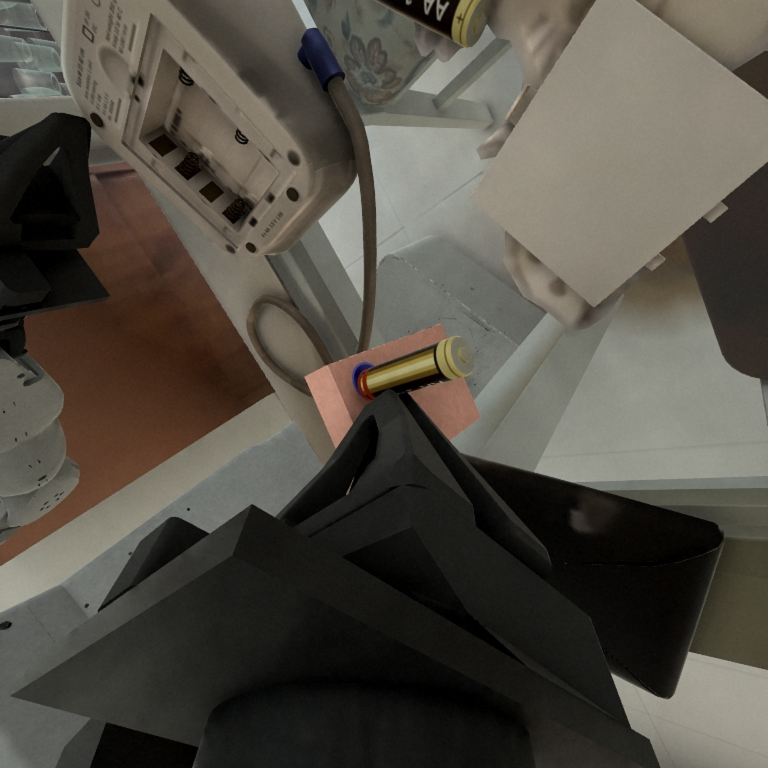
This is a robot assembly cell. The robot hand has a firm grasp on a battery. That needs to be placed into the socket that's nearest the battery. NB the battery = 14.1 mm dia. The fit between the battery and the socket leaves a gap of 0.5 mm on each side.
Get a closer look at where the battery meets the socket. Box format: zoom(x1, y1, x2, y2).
zoom(330, 300, 480, 450)
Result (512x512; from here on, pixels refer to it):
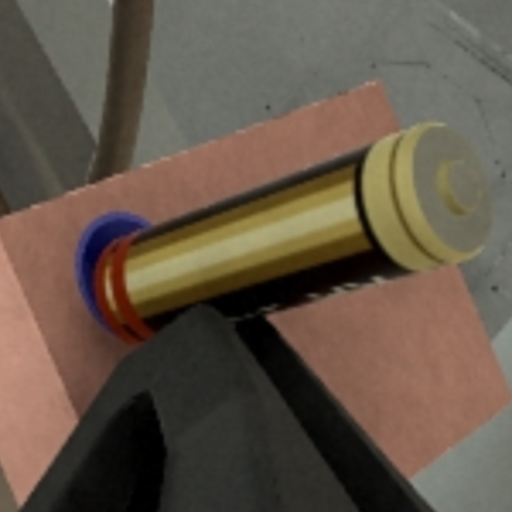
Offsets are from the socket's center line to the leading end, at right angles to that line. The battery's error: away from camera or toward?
Toward the camera.
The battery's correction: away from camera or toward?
Away from the camera.
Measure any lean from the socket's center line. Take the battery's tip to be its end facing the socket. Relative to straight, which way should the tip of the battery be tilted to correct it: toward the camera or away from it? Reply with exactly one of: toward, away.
away
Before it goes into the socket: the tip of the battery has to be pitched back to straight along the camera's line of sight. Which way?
Away from the lens
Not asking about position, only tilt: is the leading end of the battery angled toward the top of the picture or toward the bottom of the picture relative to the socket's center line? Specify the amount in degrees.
Up, 2°
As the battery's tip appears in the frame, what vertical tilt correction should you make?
Tip tilted down
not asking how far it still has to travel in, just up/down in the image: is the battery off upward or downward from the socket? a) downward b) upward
a
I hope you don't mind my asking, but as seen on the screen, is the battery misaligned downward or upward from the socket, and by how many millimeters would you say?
Downward, 2 mm
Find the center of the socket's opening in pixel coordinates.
(130, 276)
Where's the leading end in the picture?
(134, 293)
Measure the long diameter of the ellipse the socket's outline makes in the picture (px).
119 px
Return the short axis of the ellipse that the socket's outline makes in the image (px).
90 px
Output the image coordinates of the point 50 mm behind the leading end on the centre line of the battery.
(464, 185)
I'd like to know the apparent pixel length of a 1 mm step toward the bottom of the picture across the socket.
7.8
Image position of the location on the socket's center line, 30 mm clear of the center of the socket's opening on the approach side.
(294, 209)
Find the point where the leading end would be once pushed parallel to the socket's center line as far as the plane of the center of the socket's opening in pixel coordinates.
(119, 299)
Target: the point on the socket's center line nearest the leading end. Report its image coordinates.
(145, 270)
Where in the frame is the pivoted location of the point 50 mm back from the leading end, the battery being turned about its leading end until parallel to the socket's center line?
(448, 170)
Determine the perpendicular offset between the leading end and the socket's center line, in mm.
4 mm
